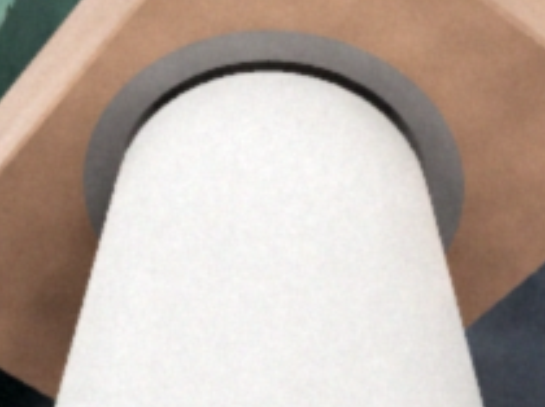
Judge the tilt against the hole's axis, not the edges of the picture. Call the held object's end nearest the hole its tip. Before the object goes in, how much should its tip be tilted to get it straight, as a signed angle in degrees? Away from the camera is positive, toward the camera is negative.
-6.1°
